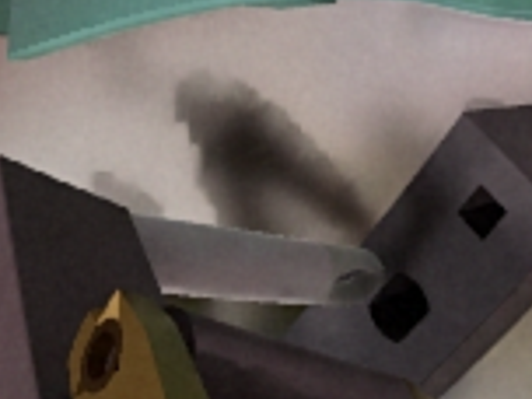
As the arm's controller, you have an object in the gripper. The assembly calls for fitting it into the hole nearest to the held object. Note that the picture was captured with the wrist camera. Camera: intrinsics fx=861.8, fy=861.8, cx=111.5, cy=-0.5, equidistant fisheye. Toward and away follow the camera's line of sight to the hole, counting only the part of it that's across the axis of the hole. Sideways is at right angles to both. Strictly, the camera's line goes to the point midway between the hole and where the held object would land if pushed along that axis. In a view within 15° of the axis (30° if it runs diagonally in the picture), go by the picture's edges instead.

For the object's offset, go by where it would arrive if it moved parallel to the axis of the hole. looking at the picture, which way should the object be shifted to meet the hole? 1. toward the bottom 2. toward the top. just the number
1
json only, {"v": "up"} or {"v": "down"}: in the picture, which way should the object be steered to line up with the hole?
{"v": "down"}
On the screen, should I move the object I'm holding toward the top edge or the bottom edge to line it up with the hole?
bottom
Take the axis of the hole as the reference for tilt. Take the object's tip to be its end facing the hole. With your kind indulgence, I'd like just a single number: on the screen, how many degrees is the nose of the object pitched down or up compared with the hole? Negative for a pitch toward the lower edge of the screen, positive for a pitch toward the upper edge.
-12.9°
